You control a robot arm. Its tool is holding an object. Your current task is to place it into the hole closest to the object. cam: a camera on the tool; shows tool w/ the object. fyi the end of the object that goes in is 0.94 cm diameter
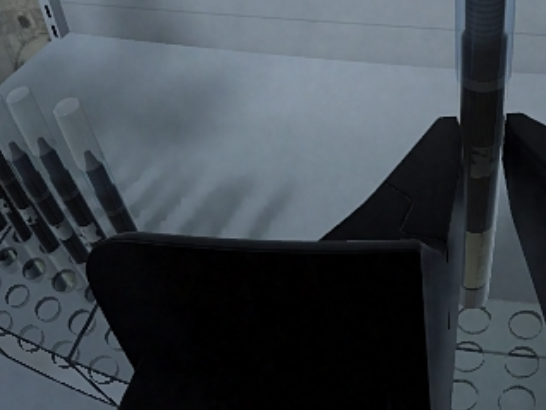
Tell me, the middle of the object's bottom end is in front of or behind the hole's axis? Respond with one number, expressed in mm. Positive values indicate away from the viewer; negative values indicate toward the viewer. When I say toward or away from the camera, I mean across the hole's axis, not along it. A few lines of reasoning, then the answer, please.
Lower end at (471, 296), hole at (467, 355)
Gap along the axis ≈ 34.2 mm
Pushed straight in, it lands at (467, 345)
Its miss has a component of 10.2 px away from the viewer
Scale that way ≈ 2.48 px/mm
Offset = 10.2 / 2.48 = 4.1 mm
Answer: 4.1
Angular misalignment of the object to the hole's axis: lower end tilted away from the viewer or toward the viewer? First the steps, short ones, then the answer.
If it were straight, the object would be seen about 31° from end-on
It's seen about 28° from end-on
Its top leans 31 - 28 = 3° toward the viewer, so its lower end points away from the viewer
Answer: Away
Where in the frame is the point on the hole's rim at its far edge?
(468, 341)
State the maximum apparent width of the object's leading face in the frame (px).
32 px
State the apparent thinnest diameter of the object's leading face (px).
27 px
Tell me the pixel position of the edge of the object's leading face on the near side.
(470, 310)
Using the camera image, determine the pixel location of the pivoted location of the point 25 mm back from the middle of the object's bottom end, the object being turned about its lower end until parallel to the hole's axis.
(475, 248)
